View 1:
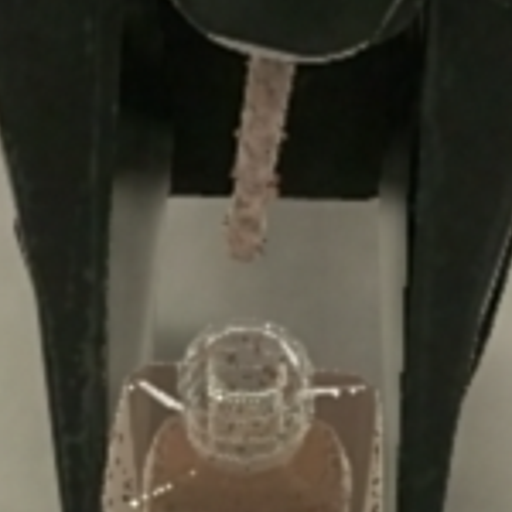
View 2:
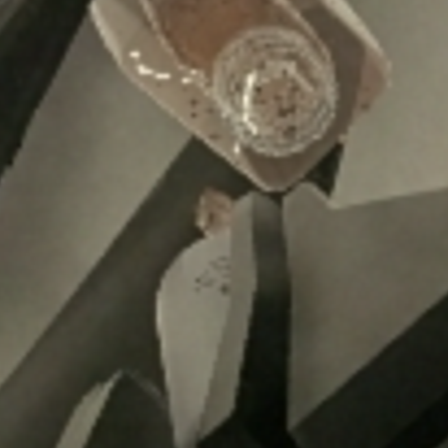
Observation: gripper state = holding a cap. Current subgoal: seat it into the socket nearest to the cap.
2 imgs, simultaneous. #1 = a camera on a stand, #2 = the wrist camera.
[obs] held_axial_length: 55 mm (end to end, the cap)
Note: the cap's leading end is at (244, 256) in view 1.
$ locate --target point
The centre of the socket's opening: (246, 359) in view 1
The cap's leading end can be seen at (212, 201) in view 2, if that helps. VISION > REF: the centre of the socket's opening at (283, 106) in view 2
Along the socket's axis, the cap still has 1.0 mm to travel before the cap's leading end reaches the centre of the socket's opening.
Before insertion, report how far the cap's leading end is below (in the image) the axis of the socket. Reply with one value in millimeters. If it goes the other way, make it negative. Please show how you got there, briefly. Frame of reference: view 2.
Leading end at (212, 201), socket at (283, 106)
Gap along the axis ≈ 1.0 mm
Pushed straight in, it lands at (210, 198)
Its miss has a component of 85.5 px down in the image
Scale that way ≈ 9.25 px/mm
Offset = 85.5 / 9.25 = 9.2 mm
Answer: 9.2
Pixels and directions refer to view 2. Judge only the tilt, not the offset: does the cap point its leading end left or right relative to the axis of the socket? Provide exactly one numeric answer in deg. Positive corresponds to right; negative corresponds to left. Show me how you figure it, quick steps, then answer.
Leading end at (212, 201)
10 mm back along its center line: (221, 239)
If it were straight, that would be at (235, 243)
The difference has a component of 13.4 px left
At about 10.26 px/mm, that's 13.4 / 10.26 = 1.3 mm
Its back end leans asin(1.3 / 10) = 7° that way, so its leading end points right
Answer: 7
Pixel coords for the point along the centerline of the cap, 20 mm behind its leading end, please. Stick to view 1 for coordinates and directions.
(275, 70)
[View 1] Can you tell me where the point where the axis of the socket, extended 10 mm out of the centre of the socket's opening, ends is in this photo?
(244, 274)
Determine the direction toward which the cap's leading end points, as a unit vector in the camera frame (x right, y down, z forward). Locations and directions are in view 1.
[-0.18, 0.71, 0.68]
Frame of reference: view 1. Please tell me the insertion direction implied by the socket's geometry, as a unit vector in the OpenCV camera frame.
[-0.05, 0.68, 0.73]
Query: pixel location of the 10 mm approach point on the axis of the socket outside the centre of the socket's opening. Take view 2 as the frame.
(309, 143)
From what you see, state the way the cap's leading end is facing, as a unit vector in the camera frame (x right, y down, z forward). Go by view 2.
[-0.09, -0.35, 0.93]
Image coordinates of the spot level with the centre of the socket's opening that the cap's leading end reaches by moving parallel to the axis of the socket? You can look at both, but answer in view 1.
(244, 264)
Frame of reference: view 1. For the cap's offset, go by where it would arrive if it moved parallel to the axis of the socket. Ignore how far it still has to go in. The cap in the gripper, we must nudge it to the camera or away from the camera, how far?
To the camera, 11.9 mm.
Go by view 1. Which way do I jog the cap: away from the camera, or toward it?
toward
